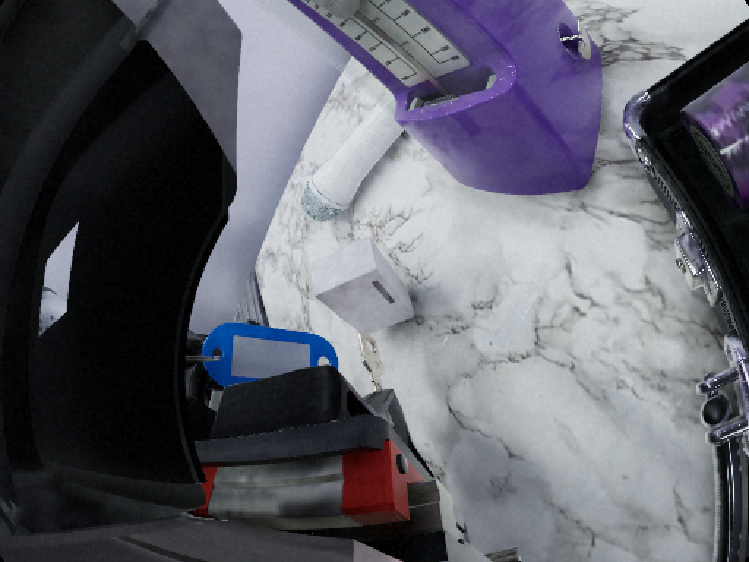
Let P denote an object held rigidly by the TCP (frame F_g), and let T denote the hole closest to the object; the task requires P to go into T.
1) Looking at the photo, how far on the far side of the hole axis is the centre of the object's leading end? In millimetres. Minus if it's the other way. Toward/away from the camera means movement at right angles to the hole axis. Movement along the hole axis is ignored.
1.1

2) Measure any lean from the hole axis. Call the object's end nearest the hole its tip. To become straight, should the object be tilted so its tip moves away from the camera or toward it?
It should be tilted so its tip moves away from the camera.

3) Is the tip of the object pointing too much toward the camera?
Yes

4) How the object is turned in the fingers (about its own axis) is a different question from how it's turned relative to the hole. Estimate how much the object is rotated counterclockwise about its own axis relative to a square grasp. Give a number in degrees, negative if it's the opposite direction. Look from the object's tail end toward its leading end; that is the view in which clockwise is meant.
1.4

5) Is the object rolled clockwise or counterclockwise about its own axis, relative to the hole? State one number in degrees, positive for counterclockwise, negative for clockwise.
-2.7

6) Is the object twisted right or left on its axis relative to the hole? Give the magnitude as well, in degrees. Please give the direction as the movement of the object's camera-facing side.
right, 2.7 degrees
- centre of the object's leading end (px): (366, 334)
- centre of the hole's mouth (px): (384, 292)
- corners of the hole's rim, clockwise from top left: (371, 282), (377, 279), (395, 301), (390, 304)
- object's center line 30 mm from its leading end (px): (378, 390)
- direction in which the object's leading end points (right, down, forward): [-0.20, -0.82, 0.53]
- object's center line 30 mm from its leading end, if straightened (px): (377, 389)
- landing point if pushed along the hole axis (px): (360, 299)
